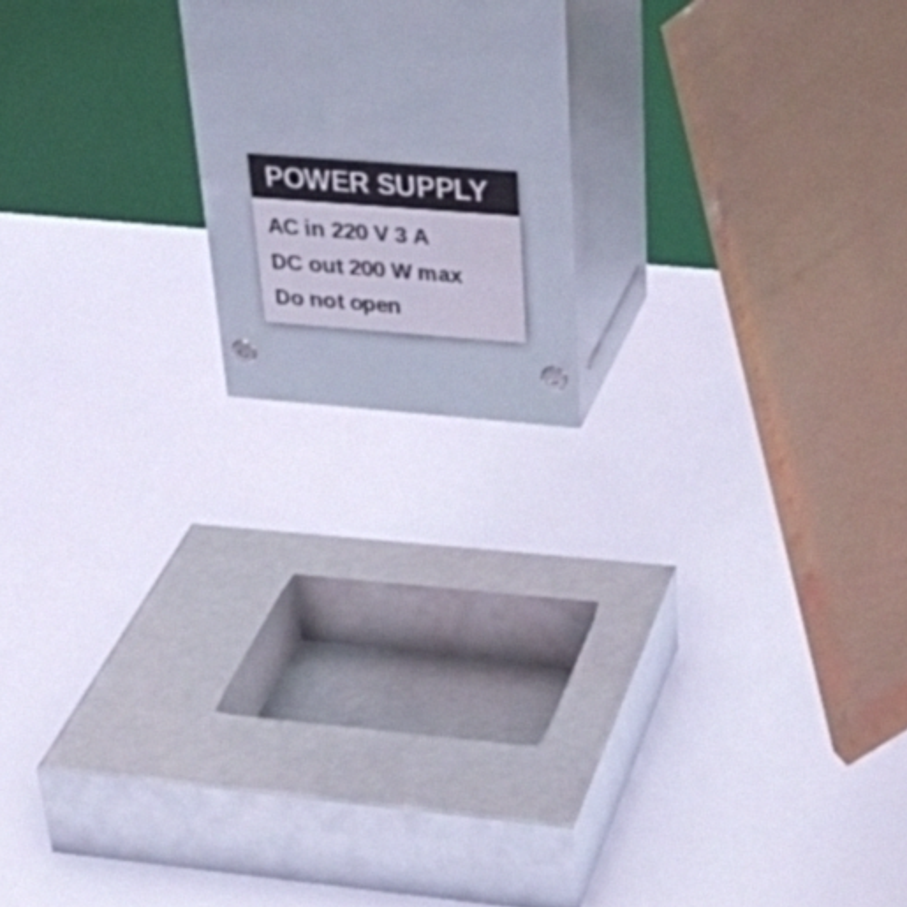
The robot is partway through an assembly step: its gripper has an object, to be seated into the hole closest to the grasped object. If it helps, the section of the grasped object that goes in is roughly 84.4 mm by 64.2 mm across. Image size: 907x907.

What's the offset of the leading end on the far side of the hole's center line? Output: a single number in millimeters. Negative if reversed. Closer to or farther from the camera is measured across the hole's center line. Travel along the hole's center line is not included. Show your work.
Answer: Leading end at (441, 345), hole at (410, 656)
Gap along the axis ≈ 103.4 mm
Pushed straight in, it lands at (469, 710)
Its miss has a component of 59.2 px closer to the camera
Scale that way ≈ 2.2 px/mm
Offset = 59.2 / 2.2 = 26.9 mm
So: -26.9
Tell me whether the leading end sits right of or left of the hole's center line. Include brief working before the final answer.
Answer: Leading end at (441, 345), hole at (410, 656)
Gap along the axis ≈ 103.4 mm
Pushed straight in, it lands at (469, 710)
Its miss has a component of 54.4 px right
Scale that way ≈ 3.88 px/mm
Offset = 54.4 / 3.88 = 14.0 mm
So: Right
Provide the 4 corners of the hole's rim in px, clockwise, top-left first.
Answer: (291, 573), (601, 602), (540, 747), (211, 712)
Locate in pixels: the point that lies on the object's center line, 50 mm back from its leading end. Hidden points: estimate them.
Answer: (426, 142)
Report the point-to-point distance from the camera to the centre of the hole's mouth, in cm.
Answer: 76.6 cm
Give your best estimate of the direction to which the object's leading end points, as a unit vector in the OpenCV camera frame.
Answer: [0.07, 0.78, 0.62]
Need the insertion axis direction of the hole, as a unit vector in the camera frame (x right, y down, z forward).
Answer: [0.07, 0.78, 0.62]
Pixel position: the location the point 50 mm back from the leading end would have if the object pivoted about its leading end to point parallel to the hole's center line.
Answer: (425, 142)
